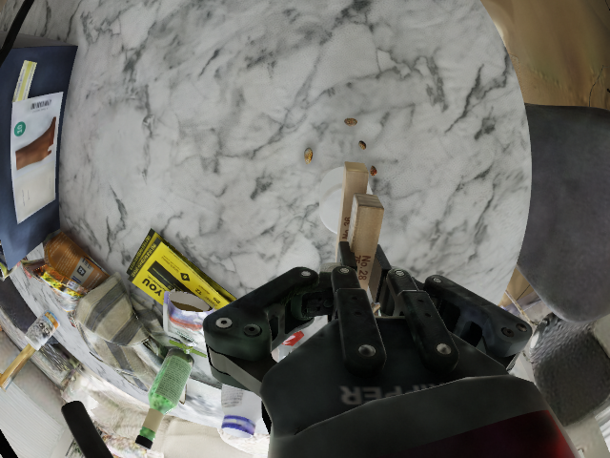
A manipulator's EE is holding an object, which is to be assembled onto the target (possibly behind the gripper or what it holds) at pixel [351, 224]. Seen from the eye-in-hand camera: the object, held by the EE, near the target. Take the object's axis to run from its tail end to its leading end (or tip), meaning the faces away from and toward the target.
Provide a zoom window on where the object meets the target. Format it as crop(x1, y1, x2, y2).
crop(230, 80, 460, 310)
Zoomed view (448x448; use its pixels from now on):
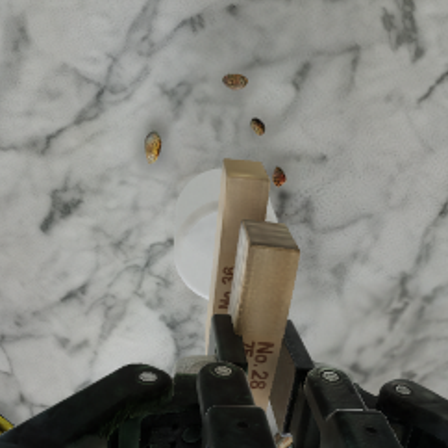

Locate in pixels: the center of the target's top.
(236,281)

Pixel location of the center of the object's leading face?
(246,326)

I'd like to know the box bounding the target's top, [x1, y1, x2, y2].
[204, 174, 272, 370]

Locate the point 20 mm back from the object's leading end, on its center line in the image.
(252,357)

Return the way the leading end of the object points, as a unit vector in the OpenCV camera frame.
[0.07, -0.41, 0.91]

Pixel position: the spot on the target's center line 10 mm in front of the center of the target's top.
(238,294)

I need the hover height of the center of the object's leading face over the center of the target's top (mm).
12 mm

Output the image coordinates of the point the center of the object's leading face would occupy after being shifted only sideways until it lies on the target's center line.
(239,297)

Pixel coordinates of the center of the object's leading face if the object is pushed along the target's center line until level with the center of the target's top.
(243,308)

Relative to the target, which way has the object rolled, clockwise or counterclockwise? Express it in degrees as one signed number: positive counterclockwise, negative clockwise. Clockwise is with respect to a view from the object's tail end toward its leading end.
-1

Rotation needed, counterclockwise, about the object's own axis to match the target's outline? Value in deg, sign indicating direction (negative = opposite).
1

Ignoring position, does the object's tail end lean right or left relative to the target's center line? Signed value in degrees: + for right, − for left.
1

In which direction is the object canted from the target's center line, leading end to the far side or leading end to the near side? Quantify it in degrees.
far side, 3°

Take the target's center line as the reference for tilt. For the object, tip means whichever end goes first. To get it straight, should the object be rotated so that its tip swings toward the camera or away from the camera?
Toward the camera

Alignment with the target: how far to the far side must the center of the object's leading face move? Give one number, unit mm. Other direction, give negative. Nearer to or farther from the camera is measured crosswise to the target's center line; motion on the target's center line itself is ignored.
-11
